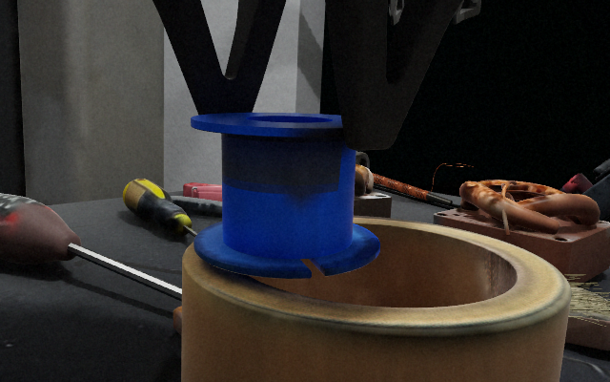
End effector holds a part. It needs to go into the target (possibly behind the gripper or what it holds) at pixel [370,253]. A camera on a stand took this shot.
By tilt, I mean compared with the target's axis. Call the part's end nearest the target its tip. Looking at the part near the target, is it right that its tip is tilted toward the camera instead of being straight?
No
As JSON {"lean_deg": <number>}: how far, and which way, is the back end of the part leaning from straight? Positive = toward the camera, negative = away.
{"lean_deg": 3}
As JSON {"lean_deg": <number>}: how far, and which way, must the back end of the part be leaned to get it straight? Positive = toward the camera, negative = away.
{"lean_deg": -3}
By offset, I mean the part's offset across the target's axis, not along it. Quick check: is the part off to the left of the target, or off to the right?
It's off to the left.
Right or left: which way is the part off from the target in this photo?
It's off to the left.
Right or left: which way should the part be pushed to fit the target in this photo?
It should be pushed to the right.
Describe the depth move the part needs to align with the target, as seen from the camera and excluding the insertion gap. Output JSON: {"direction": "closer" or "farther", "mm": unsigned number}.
{"direction": "farther", "mm": 8}
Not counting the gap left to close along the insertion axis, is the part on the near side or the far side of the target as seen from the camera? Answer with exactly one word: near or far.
near
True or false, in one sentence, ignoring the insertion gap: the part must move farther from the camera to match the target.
True, it must move farther from the camera.
